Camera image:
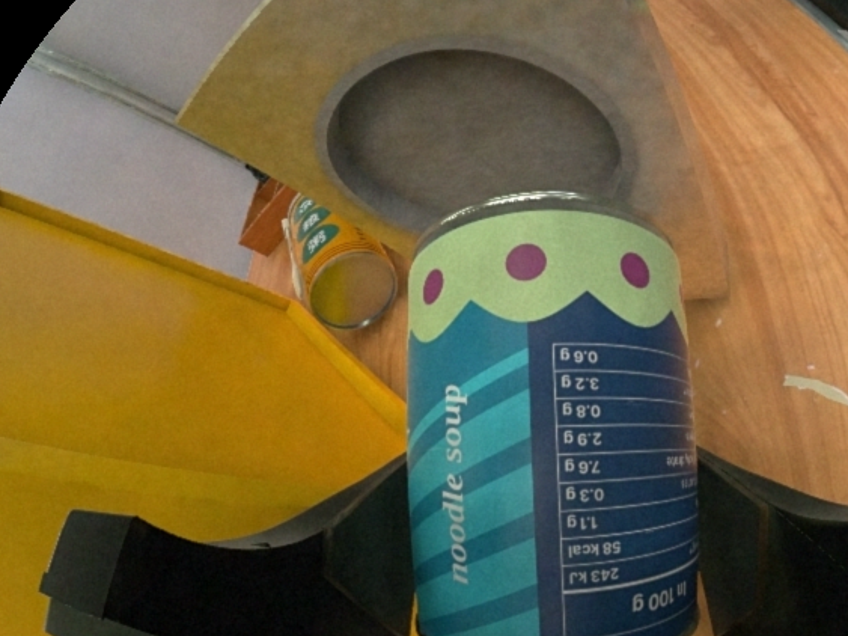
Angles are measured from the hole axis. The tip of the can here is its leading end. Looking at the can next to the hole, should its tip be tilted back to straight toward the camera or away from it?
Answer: Its tip should be tilted back away from the camera.

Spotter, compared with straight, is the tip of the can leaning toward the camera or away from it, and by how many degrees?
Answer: Toward the camera, 3°

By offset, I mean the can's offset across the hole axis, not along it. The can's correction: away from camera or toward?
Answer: Toward the camera.

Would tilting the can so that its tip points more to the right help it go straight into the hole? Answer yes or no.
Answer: yes

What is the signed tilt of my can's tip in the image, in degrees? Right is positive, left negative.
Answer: -8°

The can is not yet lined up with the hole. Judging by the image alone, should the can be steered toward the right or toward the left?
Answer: Toward the left

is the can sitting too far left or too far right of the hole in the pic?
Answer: too far right
